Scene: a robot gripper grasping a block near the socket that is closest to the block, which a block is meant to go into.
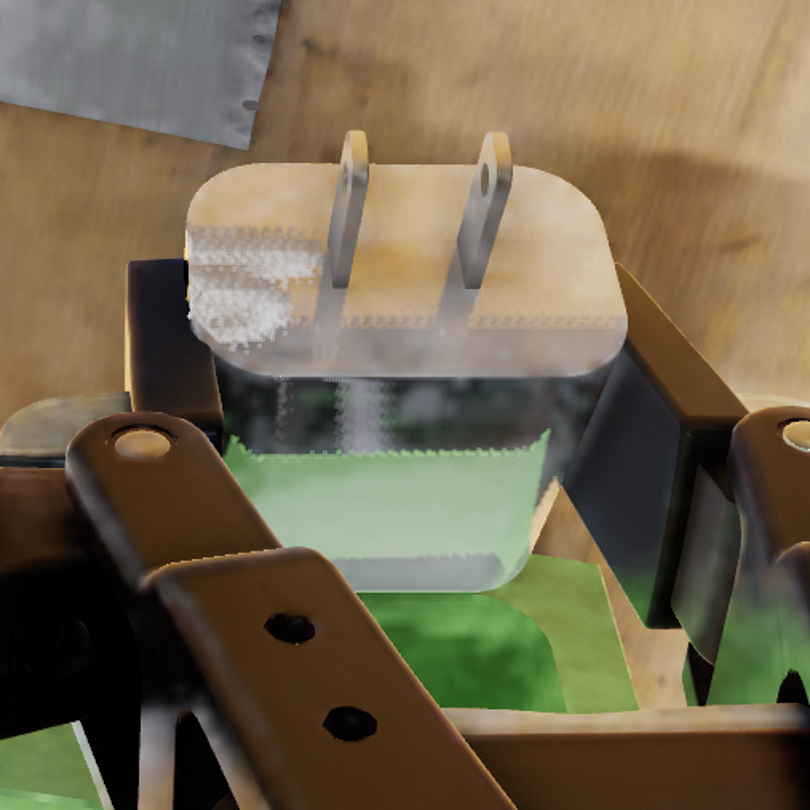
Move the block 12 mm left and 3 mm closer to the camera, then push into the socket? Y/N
No. That move goes the wrong way. Swing the block's tail end 18.8 degrees farther from the camera, pivoting on its leading end. Roll it 4.9 degrees clockwise, as seen from its tail end. Move the block 12 mm right and 3 mm closer to the camera. Then guide it straight in.
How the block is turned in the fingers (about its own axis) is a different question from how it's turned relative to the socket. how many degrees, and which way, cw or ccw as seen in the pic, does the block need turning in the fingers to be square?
1.5° ccw
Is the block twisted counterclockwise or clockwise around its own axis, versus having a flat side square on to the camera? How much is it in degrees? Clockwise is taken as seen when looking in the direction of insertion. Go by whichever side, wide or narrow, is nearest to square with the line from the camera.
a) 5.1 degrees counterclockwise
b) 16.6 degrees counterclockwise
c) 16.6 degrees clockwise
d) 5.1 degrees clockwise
b
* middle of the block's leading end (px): (349, 490)
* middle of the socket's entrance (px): (393, 659)
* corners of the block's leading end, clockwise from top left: (171, 396), (505, 397), (543, 593), (175, 593)
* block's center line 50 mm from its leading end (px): (416, 204)
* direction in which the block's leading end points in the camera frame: [-0.03, 0.63, 0.78]
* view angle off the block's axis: 32.6 degrees
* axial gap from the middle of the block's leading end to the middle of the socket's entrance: 20 mm
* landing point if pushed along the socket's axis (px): (310, 607)
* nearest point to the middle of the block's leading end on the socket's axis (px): (439, 542)
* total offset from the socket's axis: 12 mm
